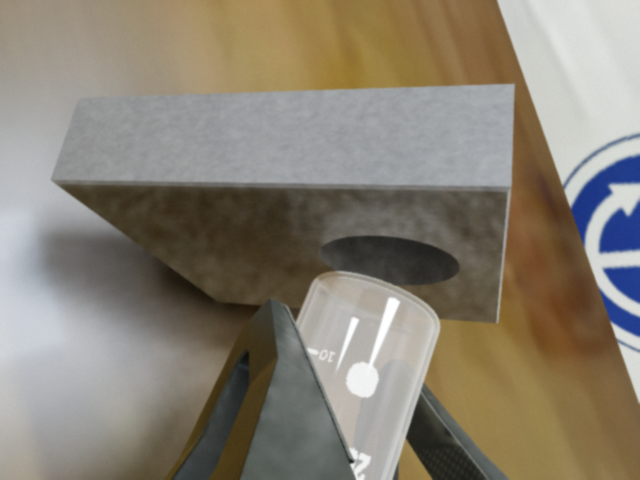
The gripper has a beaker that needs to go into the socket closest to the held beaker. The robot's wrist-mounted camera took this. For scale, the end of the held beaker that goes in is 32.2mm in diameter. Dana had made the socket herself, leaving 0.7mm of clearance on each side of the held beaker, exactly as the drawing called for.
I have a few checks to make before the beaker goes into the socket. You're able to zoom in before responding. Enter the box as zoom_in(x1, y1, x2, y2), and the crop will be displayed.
zoom_in(260, 160, 560, 460)
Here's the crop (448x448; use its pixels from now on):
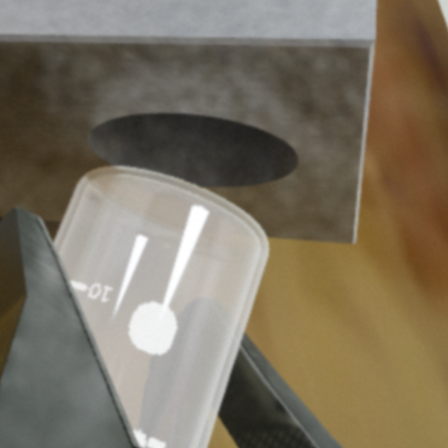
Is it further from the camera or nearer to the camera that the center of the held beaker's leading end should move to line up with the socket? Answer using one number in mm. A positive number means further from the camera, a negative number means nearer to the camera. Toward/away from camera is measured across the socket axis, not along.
-3
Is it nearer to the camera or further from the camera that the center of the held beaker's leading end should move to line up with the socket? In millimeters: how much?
nearer, 3 mm
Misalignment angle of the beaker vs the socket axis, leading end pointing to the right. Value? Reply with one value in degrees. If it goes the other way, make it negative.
13
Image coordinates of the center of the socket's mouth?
(191, 153)
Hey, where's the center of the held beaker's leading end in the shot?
(177, 203)
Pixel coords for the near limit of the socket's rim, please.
(196, 114)
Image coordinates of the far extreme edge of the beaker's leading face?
(174, 227)
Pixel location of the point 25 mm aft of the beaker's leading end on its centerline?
(123, 352)
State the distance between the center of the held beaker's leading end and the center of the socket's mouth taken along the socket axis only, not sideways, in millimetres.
8 mm
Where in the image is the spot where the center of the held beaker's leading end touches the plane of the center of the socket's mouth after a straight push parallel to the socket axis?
(182, 157)
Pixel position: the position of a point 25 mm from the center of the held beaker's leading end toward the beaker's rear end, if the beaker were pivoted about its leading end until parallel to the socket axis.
(159, 362)
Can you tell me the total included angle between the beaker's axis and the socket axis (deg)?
13°
